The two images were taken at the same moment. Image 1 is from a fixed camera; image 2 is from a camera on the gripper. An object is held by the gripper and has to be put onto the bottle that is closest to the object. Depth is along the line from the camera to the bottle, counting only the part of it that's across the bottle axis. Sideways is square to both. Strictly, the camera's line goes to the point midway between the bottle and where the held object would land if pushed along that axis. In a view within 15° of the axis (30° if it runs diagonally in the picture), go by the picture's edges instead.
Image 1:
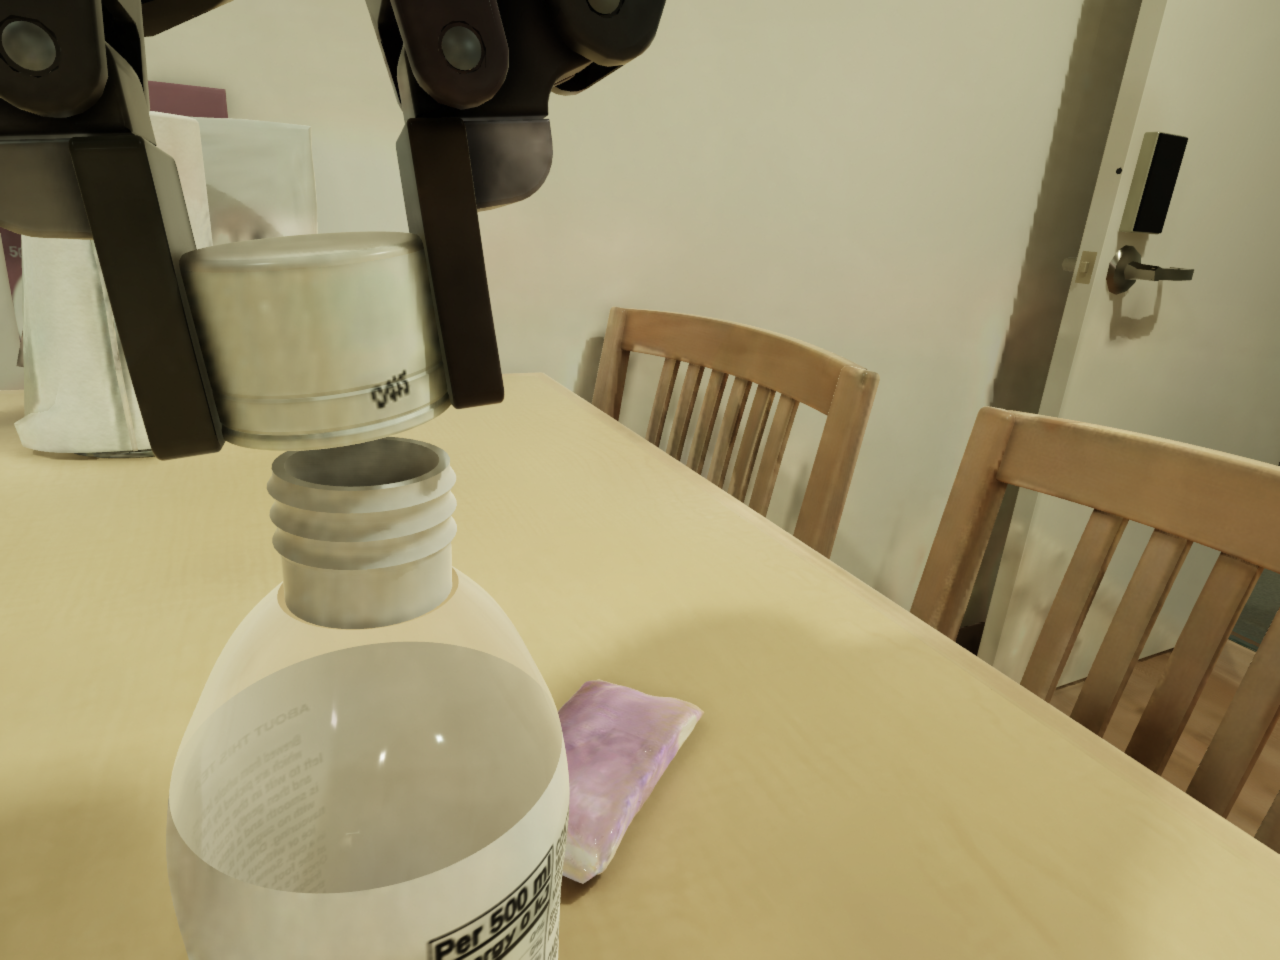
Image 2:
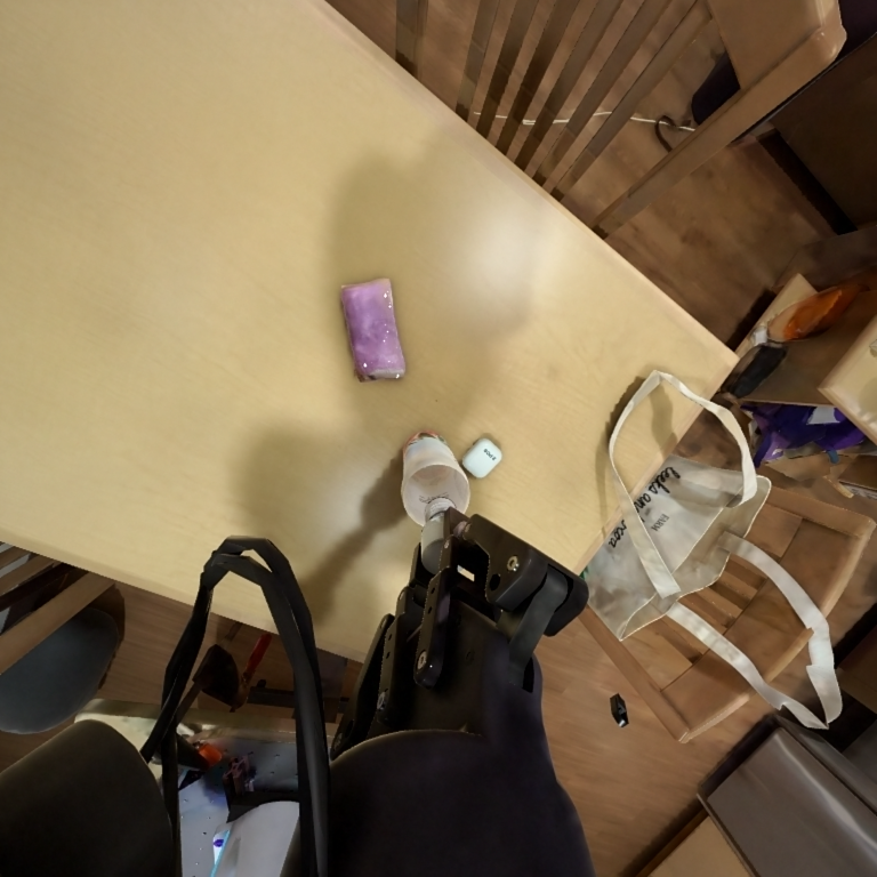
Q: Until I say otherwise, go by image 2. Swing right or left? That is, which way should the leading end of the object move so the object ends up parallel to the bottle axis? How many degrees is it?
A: left, 4 degrees

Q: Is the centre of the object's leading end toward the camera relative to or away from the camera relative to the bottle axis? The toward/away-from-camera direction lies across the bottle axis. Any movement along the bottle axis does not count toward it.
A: away

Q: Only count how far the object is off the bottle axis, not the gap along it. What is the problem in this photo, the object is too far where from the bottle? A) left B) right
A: A

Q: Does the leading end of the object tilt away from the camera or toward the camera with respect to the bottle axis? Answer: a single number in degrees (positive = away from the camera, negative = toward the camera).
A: -6

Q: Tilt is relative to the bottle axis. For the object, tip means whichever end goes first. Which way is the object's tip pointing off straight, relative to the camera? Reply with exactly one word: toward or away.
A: toward
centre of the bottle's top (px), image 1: (363, 460)
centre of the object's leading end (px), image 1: (341, 410)
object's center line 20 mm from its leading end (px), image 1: (311, 269)
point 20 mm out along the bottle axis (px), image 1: (356, 325)
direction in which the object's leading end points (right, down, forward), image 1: [0.04, 0.91, 0.40]
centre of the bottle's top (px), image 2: (444, 525)
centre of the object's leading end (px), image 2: (443, 534)
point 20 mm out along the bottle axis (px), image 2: (447, 541)
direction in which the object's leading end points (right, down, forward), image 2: [-0.06, -0.34, 0.94]
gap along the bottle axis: 0.77 cm
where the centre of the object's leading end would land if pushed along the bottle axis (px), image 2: (441, 528)
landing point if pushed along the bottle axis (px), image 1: (344, 461)
